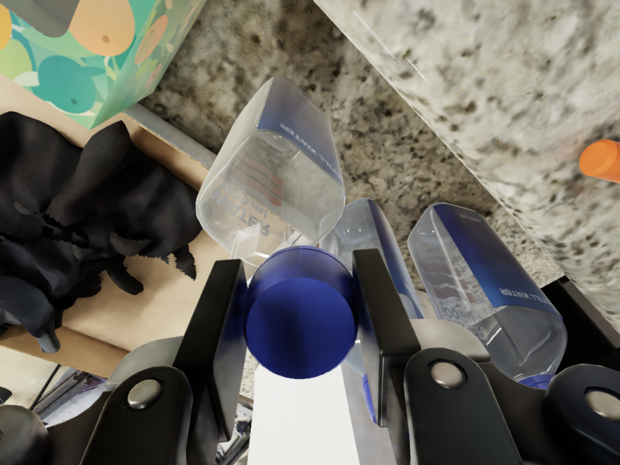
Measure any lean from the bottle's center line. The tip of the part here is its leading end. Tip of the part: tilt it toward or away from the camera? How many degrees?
Toward, 27°

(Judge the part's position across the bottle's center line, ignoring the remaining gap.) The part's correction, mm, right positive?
-14.1 mm

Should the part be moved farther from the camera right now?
Yes

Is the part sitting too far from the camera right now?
No

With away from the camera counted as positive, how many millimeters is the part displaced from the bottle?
-13.5 mm

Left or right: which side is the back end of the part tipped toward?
Left

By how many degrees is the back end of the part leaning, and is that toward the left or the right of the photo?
4°, toward the left.

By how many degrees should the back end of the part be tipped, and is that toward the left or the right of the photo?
4°, toward the right.
